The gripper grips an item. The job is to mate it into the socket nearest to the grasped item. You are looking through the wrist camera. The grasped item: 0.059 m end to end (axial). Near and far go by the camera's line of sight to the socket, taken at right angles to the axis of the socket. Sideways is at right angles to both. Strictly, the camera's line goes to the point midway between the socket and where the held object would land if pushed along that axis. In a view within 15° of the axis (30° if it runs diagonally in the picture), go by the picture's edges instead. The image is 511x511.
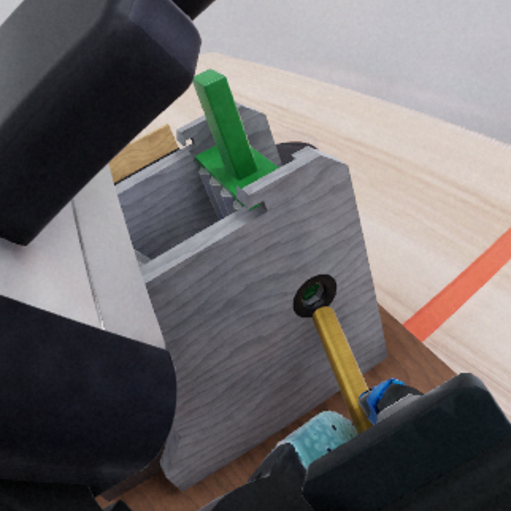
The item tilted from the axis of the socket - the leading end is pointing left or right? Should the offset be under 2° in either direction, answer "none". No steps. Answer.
Right
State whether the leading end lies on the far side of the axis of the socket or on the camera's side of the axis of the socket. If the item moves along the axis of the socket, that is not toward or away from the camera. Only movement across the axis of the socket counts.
Far side
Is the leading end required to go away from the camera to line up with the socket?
No
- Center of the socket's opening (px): (315, 296)
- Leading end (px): (322, 314)
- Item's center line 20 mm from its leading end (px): (340, 357)
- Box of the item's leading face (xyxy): [311, 305, 333, 322]
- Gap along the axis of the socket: 6 mm
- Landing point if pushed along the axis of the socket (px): (314, 304)
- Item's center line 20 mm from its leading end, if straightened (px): (355, 349)
